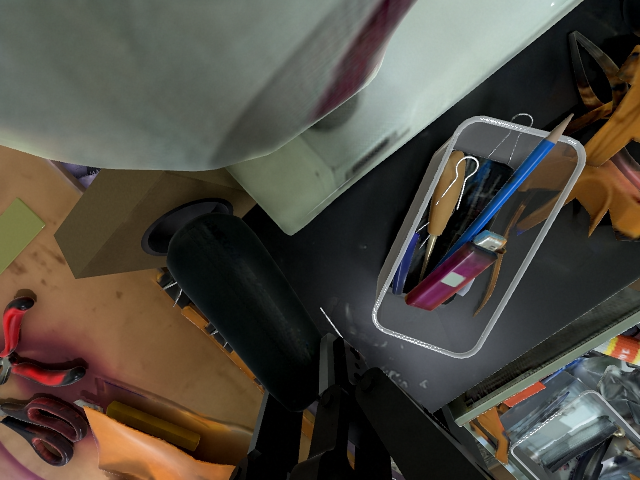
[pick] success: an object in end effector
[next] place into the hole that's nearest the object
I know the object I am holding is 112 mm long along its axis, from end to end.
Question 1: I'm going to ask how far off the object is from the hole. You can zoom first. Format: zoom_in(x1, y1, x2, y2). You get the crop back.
zoom_in(50, 90, 390, 430)
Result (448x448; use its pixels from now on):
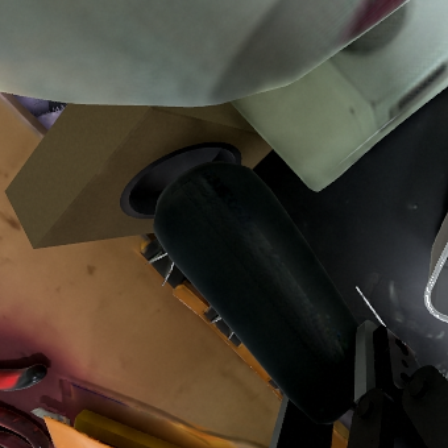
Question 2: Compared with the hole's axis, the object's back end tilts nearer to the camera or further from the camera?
nearer
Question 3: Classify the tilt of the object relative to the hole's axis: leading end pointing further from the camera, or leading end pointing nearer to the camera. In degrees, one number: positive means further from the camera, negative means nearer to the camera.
7
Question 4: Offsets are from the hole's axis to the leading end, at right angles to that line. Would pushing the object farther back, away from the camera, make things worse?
No
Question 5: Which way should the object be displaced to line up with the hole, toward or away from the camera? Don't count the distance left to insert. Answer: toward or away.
away
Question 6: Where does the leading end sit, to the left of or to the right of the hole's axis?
right
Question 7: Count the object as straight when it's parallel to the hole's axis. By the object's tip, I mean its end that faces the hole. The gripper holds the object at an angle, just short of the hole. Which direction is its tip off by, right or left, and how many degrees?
Left, 4 degrees
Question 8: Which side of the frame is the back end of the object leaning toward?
Right
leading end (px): (199,191)
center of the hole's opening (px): (186,182)
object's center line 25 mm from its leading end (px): (228,230)
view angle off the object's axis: 57°
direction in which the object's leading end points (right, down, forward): [-0.65, -0.70, 0.29]
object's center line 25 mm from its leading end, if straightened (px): (226,234)
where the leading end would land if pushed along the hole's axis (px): (187,173)
